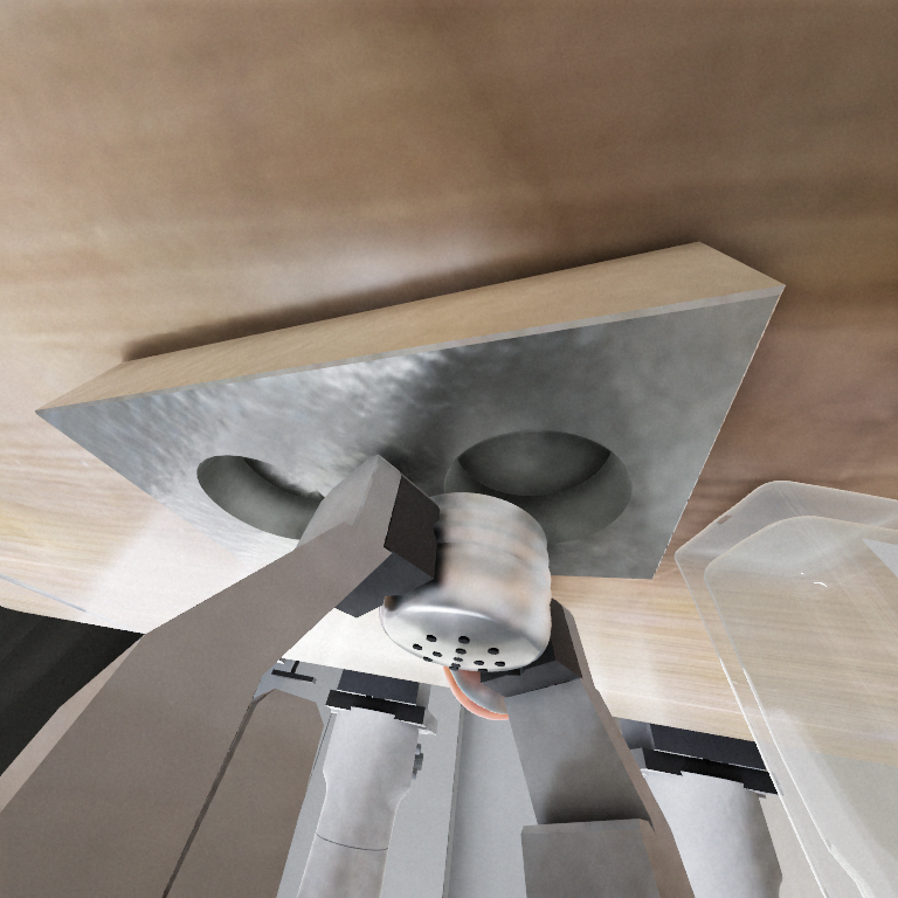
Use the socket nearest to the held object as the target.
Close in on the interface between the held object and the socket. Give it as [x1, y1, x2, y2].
[320, 420, 730, 830]
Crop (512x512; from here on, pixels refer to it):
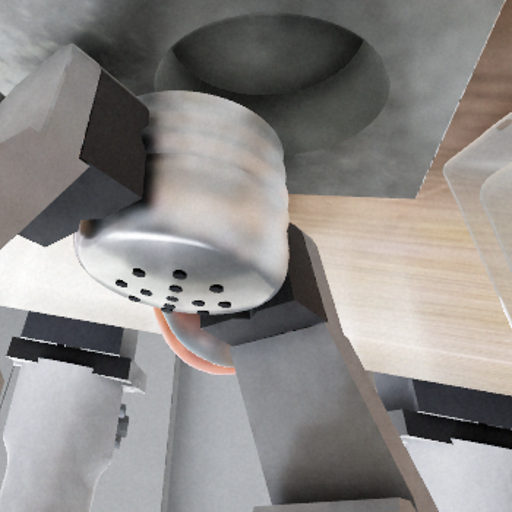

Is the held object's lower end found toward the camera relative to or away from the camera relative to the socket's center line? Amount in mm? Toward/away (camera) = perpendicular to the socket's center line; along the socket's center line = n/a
15 mm away

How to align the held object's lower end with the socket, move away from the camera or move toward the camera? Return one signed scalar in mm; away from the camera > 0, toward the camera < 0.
-15

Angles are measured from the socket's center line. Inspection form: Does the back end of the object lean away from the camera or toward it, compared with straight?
The back end leans 4.9° toward the camera.

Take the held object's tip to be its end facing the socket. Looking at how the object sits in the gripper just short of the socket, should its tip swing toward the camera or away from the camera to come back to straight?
Its tip should swing 4.9° toward the camera.

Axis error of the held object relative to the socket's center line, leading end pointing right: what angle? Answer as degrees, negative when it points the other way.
-0.7

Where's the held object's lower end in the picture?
[187, 154]

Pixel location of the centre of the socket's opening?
[264, 97]

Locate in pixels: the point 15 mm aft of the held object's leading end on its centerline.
[178, 241]

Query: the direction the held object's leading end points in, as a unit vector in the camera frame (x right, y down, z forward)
[0.14, -0.63, 0.77]

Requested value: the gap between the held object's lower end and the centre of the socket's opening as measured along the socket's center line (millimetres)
2
